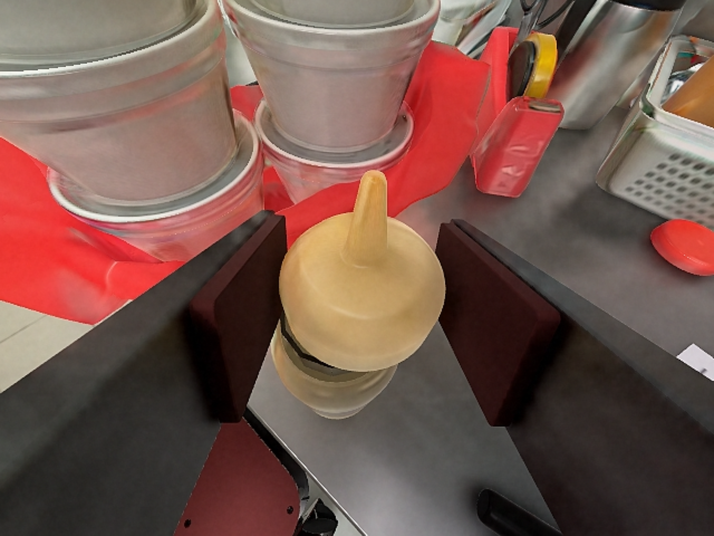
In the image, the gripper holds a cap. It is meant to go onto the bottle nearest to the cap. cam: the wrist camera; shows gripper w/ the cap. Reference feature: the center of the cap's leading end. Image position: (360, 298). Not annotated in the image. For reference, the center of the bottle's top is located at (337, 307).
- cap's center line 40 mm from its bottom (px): (374, 180)
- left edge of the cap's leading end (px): (287, 294)
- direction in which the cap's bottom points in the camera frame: [-0.05, 0.60, 0.80]
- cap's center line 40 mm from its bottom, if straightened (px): (375, 195)
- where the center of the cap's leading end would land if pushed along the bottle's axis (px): (358, 308)
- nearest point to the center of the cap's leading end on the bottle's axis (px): (337, 297)
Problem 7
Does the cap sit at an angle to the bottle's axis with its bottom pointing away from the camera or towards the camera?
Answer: towards
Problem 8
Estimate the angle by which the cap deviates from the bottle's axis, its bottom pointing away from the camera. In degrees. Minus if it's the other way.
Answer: -6
